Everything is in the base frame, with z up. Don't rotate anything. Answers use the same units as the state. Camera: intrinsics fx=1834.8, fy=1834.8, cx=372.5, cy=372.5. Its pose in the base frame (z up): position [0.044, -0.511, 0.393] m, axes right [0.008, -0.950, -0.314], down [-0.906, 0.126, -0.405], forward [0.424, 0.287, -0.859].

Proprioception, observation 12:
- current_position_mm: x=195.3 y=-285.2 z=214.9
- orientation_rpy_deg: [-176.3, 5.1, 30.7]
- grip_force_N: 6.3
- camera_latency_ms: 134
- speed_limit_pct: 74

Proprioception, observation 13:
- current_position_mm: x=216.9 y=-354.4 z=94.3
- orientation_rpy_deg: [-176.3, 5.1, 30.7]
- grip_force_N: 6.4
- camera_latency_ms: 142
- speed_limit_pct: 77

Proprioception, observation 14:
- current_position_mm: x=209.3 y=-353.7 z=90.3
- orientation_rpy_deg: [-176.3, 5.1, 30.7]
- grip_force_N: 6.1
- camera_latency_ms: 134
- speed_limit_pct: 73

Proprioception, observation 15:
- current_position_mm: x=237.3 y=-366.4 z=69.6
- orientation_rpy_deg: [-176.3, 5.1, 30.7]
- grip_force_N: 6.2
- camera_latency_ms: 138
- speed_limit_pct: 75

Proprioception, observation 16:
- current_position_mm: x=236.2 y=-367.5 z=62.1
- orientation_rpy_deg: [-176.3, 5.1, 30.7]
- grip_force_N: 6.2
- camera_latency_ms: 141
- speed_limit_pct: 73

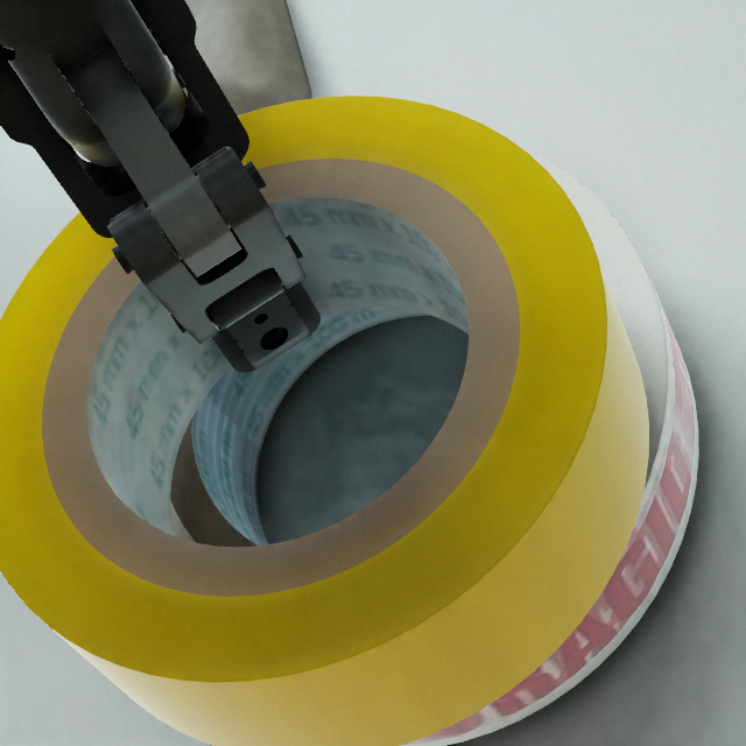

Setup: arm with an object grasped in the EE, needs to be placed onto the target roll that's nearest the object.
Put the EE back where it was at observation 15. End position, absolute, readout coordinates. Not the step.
x=237.3 y=-366.4 z=69.6
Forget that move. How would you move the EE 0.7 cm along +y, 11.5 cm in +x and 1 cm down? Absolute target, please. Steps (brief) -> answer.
Now at x=236.2 y=-367.5 z=62.1
Move by x=115.0 y=7.0 z=-10.0
x: 236.2 + 115.0 = 351.2
y: -367.5 + 7.0 = -360.5
z: 62.1 - 10.0 = 52.1
Final answer: x=351.2 y=-360.5 z=52.1
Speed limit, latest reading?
73%
